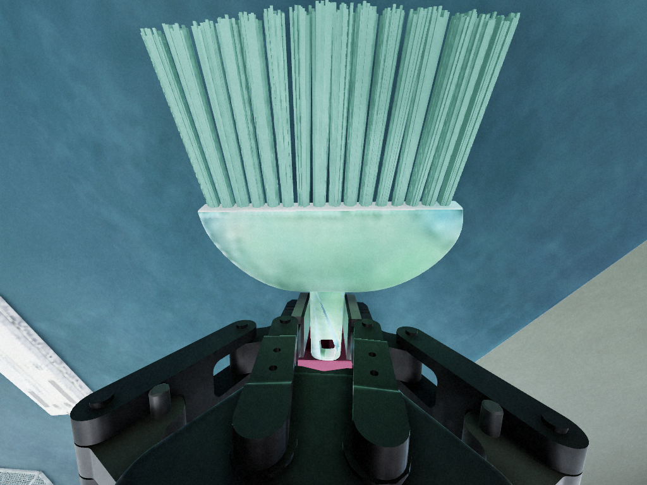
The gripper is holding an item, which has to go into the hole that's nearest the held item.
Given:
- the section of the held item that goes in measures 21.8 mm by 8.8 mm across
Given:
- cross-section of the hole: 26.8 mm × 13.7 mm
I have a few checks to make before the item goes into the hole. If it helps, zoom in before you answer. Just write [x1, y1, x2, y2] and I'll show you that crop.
[240, 230, 420, 410]
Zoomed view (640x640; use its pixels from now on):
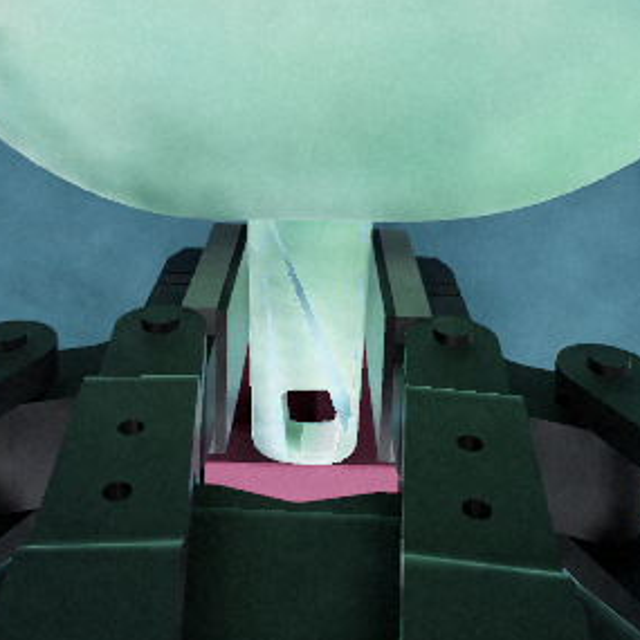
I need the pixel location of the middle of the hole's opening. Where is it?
(259,405)
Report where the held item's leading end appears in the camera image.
(305,447)
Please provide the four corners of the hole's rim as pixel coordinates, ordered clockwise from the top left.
(204,380), (317,382), (317,431), (197,429)
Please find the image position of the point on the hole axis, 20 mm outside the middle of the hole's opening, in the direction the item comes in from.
(259,340)
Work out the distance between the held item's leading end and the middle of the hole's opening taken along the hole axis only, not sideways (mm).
1.0 mm
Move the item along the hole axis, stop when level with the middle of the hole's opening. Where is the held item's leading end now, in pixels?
(305,451)
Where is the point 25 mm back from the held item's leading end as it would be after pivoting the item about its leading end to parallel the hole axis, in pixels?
(308,363)
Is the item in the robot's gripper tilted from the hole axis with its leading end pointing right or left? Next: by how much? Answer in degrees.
right, 1 deg
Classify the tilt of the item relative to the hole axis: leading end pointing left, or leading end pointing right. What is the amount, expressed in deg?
right, 1 deg
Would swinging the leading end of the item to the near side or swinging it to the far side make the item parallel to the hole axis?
near side
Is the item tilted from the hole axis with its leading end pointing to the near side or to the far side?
far side
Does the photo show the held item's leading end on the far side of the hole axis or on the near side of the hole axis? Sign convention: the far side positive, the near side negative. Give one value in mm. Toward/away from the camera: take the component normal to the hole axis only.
-11.9
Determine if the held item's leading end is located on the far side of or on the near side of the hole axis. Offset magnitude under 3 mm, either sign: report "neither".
near side
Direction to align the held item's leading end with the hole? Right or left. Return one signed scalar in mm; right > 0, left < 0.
-10.6
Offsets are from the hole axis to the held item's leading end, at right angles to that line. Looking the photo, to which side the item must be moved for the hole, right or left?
Left
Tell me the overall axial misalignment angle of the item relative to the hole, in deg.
8 deg
